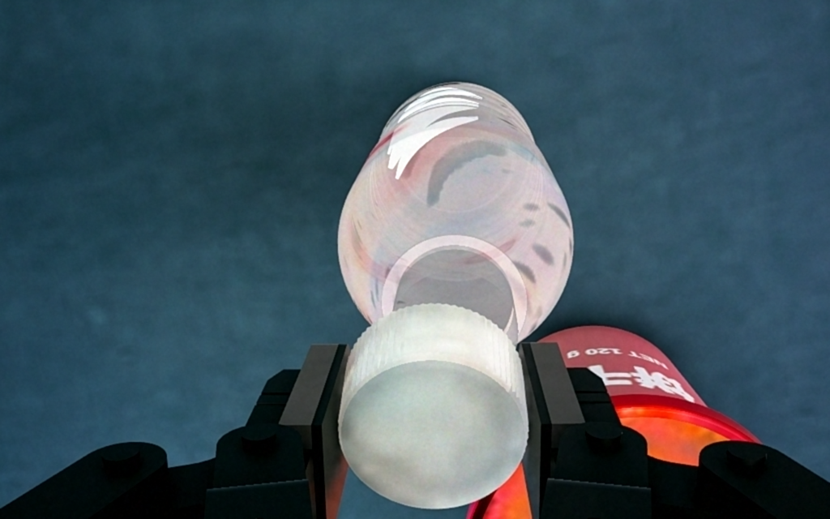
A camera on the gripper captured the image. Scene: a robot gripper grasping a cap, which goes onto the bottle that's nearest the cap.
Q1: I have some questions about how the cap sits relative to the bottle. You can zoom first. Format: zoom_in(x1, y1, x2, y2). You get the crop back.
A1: zoom_in(300, 130, 660, 490)
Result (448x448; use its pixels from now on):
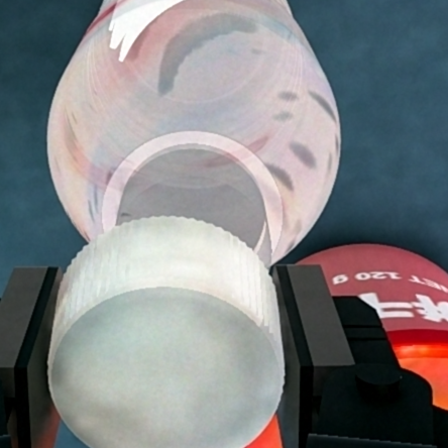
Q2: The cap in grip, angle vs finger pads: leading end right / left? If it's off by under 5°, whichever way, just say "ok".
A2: ok
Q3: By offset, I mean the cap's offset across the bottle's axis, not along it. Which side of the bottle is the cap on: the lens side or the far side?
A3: the far side
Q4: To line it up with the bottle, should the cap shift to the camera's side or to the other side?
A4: the camera's side
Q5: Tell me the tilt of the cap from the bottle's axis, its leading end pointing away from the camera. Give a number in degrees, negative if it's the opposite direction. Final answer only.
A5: -11
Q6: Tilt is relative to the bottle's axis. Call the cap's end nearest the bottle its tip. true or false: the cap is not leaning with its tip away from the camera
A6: true
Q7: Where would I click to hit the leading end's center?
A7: (167, 310)
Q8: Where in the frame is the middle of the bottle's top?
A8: (191, 220)
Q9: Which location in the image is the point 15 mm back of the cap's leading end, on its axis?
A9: (165, 372)
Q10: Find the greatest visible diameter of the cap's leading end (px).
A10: 221 px
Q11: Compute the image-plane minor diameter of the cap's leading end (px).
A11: 184 px
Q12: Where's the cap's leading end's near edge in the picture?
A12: (170, 214)
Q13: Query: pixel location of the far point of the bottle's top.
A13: (188, 305)
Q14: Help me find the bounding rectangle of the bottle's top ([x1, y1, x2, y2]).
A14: [101, 132, 282, 304]
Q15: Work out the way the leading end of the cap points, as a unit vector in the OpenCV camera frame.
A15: [0.03, -0.45, 0.89]
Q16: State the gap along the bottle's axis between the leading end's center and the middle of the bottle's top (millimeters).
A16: 34.1 mm
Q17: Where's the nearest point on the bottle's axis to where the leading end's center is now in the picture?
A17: (190, 294)
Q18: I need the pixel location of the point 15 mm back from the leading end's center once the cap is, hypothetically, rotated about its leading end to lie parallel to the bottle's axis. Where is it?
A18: (164, 354)
